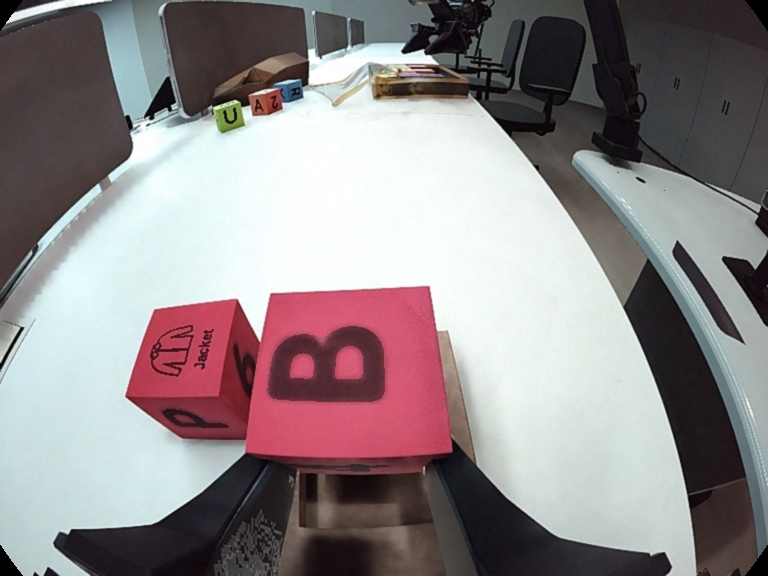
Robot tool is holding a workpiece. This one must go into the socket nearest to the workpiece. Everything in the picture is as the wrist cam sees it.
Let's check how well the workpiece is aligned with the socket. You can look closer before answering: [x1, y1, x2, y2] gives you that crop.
[180, 216, 540, 576]
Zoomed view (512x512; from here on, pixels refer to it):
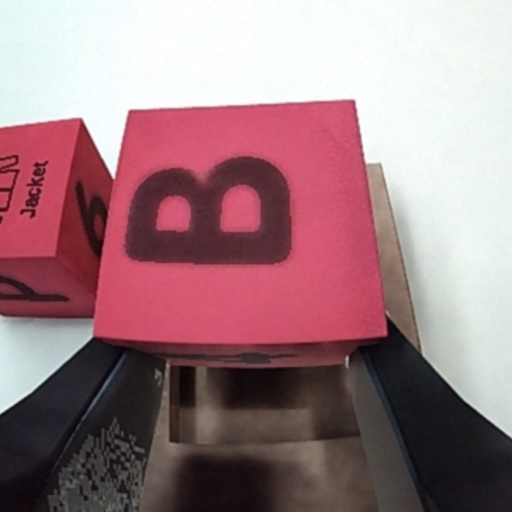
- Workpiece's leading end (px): [259, 281]
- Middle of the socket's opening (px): [268, 347]
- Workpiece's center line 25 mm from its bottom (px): [249, 253]
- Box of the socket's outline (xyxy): [168, 252, 382, 443]
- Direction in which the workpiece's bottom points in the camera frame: [0.03, 0.62, 0.79]
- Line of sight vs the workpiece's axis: 16.4 degrees
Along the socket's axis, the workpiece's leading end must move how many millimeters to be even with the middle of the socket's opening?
Hard to tell when looking along the axis: roughly 1 to 15 mm. A look from the side would settle it.
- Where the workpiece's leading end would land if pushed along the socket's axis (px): [261, 288]
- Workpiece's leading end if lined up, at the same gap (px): [267, 342]
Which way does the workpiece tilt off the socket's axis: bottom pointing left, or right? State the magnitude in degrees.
Right, 1.7 degrees
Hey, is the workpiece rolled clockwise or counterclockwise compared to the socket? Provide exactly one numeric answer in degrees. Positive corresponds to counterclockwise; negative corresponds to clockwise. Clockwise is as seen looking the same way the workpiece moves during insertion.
-2.1
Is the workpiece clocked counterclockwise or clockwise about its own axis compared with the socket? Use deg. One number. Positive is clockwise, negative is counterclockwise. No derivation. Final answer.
+2.1
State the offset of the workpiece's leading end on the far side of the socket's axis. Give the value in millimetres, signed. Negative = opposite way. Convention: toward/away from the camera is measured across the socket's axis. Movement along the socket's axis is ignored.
+18.4
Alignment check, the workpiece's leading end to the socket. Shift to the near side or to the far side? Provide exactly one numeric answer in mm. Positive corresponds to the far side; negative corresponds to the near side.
-18.4
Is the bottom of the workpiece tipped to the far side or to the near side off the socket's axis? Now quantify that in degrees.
Far side, 5.7 degrees
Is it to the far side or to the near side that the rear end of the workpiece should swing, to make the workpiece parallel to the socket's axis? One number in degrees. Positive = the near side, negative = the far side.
-5.7
